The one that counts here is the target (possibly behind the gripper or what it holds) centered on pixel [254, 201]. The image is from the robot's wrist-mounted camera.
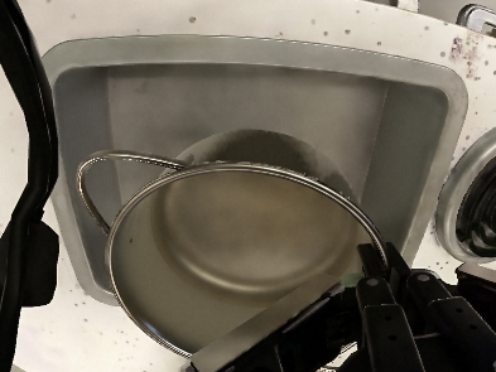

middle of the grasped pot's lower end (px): x=255, y=220
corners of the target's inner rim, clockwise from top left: x=49, y=69, x=455, y=91, x=389, y=284, x=99, y=295
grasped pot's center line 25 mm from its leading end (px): x=251, y=247
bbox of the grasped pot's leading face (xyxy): [169, 136, 345, 283]
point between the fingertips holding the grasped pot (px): x=374, y=259
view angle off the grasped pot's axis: 34.8°
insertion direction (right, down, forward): [-0.23, -0.57, 0.79]
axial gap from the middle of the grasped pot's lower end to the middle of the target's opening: 8.9 mm
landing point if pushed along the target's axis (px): x=254, y=211
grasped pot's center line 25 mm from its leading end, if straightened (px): x=260, y=247

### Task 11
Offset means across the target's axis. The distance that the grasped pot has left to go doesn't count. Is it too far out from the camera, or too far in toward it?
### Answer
Too far out from the camera, 7.1 mm.

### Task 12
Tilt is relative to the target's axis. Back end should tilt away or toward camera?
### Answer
away

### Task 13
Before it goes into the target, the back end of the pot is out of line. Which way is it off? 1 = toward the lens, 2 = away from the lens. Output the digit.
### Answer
1

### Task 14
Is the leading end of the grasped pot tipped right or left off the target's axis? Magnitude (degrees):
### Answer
right, 10.3°
